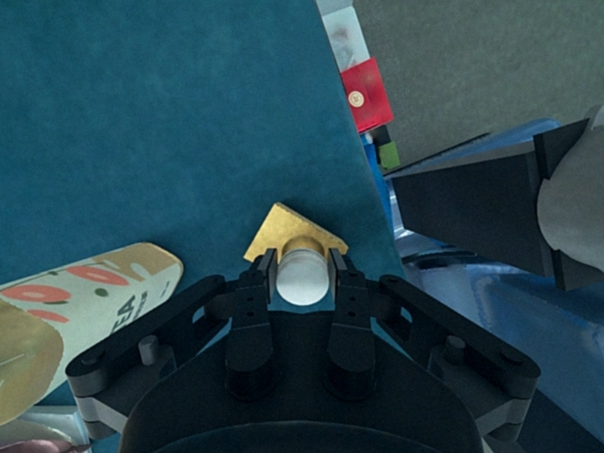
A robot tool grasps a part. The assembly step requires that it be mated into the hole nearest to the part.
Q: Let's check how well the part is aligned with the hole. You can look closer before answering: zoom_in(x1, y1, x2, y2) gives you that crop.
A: zoom_in(230, 200, 350, 320)
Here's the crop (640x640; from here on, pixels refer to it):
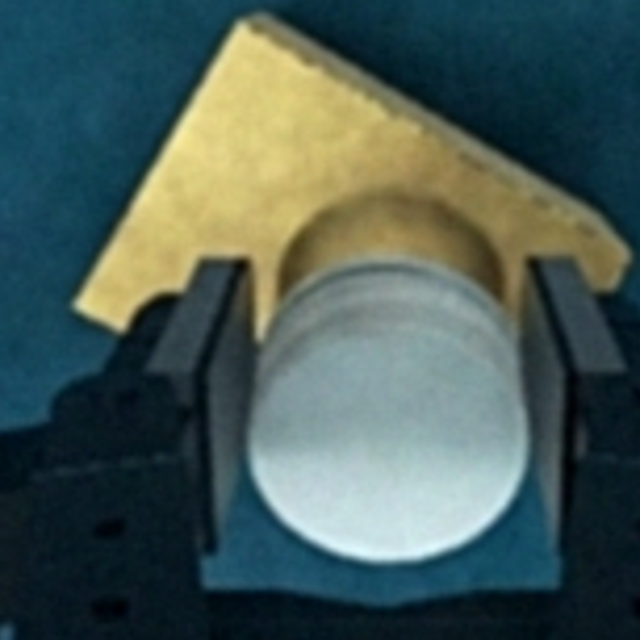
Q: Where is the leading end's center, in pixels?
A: (388, 372)
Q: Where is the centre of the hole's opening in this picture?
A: (389, 303)
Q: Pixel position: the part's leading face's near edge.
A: (390, 252)
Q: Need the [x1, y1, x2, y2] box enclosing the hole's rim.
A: [271, 187, 507, 416]
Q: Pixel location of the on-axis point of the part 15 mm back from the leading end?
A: (388, 435)
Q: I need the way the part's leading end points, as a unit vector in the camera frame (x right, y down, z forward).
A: [0.00, -0.36, 0.93]
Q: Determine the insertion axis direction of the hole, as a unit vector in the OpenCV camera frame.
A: [0.01, -0.15, 0.99]
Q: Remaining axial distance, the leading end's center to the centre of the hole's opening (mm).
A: 35.3 mm
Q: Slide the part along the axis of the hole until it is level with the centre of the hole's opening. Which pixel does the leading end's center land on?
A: (389, 300)
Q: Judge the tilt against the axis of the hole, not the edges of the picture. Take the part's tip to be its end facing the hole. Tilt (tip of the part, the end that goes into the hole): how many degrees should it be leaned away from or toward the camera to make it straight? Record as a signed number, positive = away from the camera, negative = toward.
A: 12°
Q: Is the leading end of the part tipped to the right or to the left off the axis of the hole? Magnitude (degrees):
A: 0°
